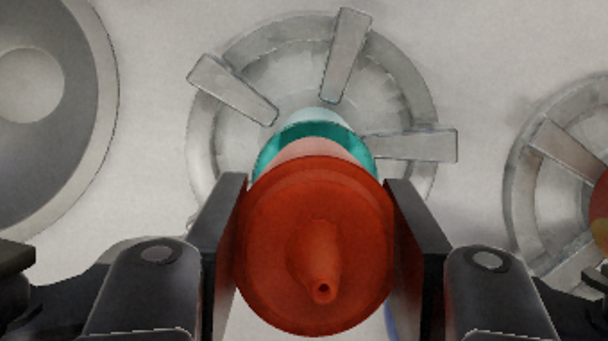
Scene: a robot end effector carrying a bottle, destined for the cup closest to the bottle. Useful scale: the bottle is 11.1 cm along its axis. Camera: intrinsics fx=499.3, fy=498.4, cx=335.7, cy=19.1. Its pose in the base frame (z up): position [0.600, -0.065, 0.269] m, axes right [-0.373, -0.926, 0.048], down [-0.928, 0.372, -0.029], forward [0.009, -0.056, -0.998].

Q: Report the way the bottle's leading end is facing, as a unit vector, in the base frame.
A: [-0.14, 0.06, -0.99]
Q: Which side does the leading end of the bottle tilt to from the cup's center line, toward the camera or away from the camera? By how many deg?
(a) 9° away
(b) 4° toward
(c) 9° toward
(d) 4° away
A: a
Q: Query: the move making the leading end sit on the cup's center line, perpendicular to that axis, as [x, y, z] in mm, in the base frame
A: [-0.7, -0.5, 0.0]
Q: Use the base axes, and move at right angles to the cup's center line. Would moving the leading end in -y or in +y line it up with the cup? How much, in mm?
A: -y, 0.5 mm
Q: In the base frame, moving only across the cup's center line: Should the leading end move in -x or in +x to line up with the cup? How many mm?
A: -x, 0.7 mm
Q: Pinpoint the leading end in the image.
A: (313, 184)
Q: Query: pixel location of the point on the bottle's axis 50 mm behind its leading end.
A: (314, 211)
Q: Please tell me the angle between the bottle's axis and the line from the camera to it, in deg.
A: 8°
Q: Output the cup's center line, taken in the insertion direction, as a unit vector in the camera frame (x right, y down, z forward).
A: [-0.05, 0.03, 1.00]
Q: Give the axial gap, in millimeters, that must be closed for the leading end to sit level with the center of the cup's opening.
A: 3.4 mm
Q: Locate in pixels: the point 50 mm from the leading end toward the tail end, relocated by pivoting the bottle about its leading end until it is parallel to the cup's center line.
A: (314, 240)
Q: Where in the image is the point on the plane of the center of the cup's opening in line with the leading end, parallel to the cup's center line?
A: (313, 181)
